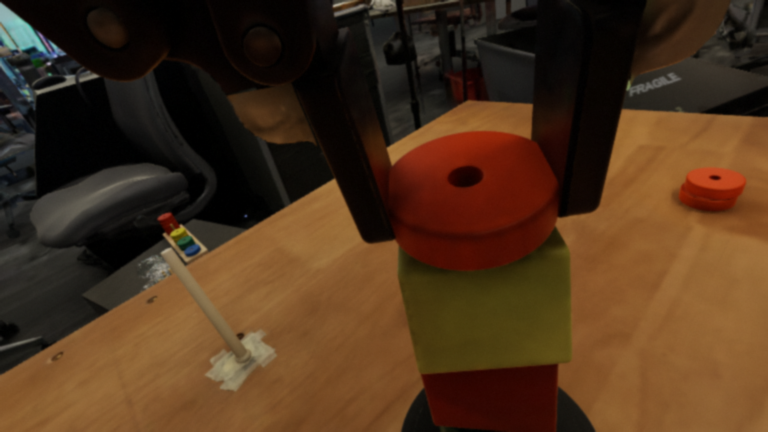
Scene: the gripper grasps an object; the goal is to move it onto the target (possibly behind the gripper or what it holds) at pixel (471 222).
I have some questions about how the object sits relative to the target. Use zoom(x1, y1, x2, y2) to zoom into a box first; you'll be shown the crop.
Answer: zoom(310, 80, 640, 410)
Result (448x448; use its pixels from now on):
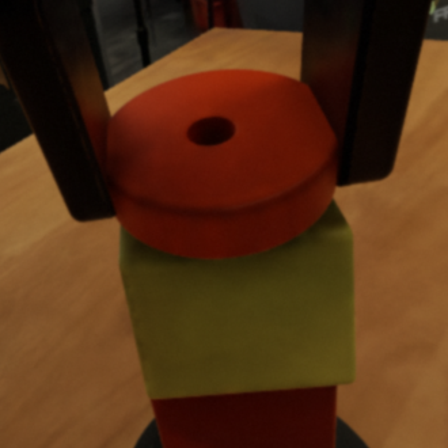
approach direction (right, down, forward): [0.22, 0.82, 0.53]
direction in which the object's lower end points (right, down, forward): [0.23, 0.74, 0.63]
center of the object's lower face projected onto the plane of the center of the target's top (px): [217, 192]

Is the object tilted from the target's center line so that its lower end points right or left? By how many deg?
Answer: 0°
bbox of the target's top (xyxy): [116, 137, 356, 262]
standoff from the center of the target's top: 3.0 mm

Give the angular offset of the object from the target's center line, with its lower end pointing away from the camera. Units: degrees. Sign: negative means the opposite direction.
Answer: 8

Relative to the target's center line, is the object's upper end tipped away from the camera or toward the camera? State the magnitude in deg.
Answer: 8° toward
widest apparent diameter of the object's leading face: 227 px
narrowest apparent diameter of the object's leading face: 147 px
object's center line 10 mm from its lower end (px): [210, 128]
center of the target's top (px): [218, 193]

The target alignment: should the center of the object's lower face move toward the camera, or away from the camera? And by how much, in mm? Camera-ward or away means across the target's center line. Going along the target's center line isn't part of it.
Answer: 0.3 mm toward
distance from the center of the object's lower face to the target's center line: 0.3 mm
